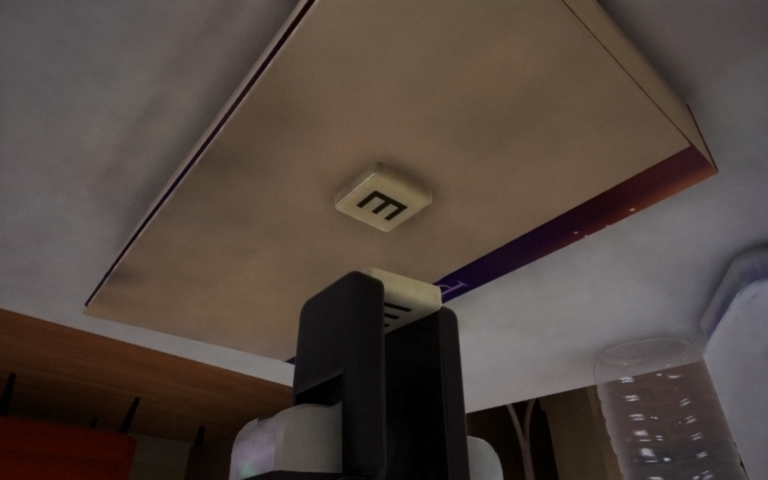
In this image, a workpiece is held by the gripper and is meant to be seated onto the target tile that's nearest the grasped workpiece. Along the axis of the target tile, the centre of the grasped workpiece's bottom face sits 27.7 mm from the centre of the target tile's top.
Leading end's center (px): (383, 294)
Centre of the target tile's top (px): (383, 205)
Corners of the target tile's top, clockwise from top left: (331, 209), (378, 171), (435, 202), (387, 234)
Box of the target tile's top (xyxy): [331, 171, 435, 234]
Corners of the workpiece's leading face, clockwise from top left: (327, 301), (366, 264), (443, 287), (397, 318)
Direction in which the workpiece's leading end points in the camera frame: [0.00, -0.84, 0.55]
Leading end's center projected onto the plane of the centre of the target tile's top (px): (382, 197)
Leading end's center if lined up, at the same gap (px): (384, 301)

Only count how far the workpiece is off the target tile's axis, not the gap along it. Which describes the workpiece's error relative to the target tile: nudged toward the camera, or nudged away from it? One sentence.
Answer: It's nudged toward the camera.

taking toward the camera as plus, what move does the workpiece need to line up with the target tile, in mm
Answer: -3.4 mm

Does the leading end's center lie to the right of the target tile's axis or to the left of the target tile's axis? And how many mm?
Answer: 0.2 mm left

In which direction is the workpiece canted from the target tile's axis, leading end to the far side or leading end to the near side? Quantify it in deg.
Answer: 0°

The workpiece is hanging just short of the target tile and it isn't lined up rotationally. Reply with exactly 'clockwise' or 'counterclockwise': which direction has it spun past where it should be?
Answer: counterclockwise

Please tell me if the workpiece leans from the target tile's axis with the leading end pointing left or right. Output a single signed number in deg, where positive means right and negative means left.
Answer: 1
